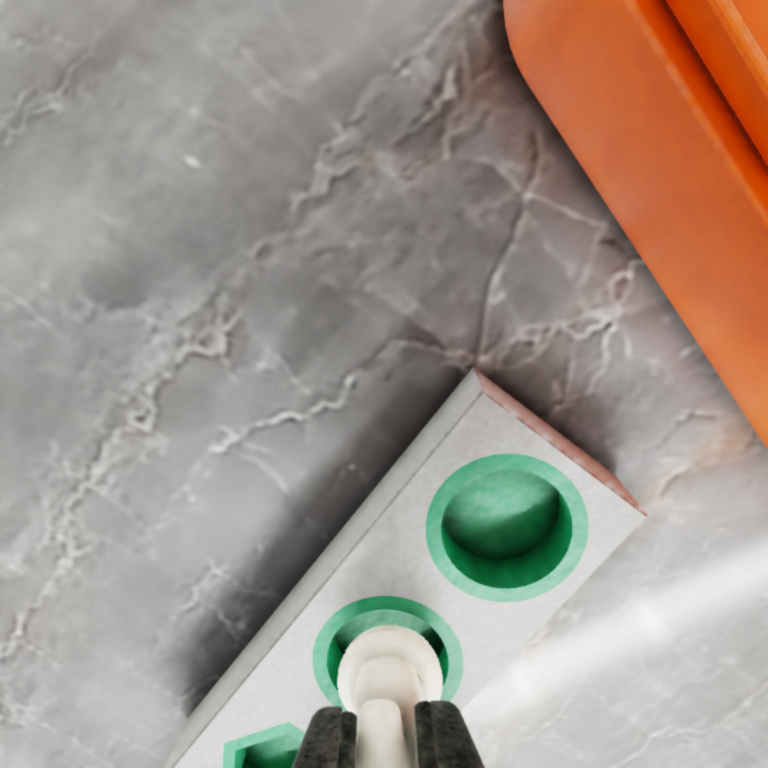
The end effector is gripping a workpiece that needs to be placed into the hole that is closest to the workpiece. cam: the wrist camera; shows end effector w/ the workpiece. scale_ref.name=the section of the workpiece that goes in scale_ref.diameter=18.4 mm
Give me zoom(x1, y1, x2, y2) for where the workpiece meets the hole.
zoom(190, 398, 560, 768)
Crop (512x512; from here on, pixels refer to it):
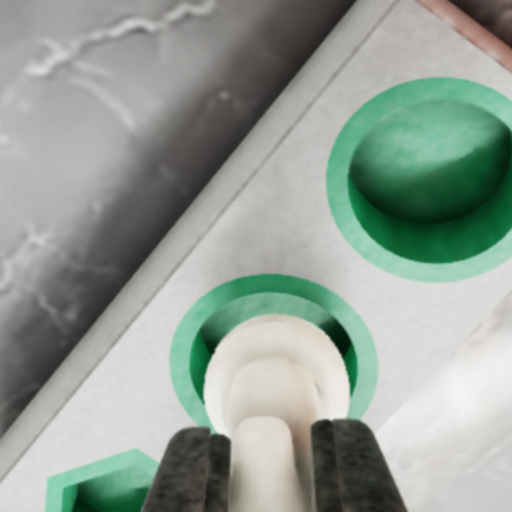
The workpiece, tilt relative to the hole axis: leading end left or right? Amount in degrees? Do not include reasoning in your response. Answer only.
0°
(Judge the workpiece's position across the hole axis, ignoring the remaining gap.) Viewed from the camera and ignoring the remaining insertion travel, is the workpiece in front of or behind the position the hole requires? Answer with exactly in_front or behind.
in_front
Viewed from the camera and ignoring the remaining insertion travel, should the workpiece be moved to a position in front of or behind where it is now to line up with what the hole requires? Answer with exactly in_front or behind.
behind
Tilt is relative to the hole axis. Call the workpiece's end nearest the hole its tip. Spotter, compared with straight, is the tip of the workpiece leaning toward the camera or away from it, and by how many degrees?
Away from the camera, 4°
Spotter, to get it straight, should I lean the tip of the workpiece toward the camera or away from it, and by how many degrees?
Toward the camera, 4°
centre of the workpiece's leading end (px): (277, 372)
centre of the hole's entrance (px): (273, 367)
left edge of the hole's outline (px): (189, 360)
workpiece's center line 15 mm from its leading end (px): (273, 452)
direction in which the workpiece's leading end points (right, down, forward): [0.04, -0.16, 0.99]
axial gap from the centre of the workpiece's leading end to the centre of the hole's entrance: 7.4 mm
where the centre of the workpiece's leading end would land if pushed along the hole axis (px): (279, 336)
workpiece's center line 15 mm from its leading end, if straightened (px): (272, 459)
